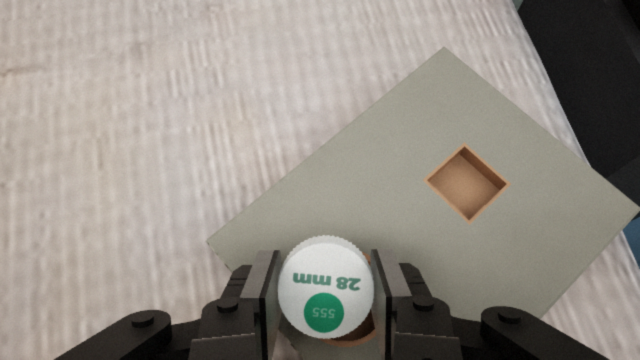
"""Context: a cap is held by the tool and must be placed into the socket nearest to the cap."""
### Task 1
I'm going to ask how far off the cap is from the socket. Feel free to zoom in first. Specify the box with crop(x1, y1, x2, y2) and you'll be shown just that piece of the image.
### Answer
crop(230, 160, 430, 360)
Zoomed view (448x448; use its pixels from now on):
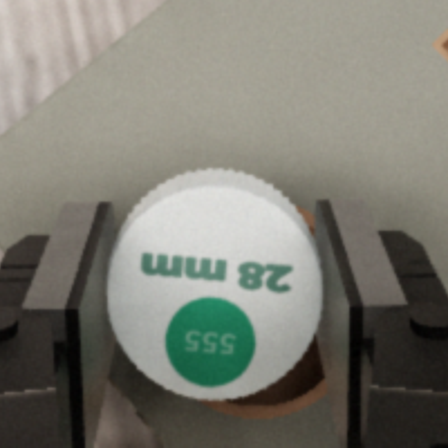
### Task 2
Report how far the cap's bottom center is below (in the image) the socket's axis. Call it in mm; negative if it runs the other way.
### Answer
-2.5
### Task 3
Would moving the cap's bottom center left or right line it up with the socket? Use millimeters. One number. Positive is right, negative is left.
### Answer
6.7
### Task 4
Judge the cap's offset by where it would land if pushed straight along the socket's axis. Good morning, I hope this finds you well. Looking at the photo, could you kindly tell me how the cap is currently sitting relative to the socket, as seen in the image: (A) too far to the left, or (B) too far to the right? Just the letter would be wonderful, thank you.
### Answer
A
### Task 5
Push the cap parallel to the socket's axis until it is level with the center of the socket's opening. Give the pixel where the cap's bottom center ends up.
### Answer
[215, 288]
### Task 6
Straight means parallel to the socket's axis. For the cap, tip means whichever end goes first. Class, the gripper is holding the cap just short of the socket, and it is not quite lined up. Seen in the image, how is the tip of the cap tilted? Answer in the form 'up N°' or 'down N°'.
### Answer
up 21.6°
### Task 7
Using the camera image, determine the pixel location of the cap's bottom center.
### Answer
[215, 270]
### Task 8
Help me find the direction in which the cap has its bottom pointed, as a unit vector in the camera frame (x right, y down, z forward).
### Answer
[0.01, 0.00, 1.00]
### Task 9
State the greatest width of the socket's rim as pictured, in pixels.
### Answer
199 px
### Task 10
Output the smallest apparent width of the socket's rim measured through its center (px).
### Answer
192 px
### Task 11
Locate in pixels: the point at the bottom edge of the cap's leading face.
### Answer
[215, 374]
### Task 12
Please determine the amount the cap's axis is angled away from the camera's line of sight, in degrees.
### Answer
11.8°
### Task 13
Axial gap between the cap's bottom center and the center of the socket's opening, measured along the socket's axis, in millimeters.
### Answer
Can't tell exactly from nearly end-on: probably 10 to 29 mm. A side view would settle it.
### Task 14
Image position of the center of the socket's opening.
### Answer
[256, 304]
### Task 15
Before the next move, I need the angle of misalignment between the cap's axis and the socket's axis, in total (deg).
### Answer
21.6°
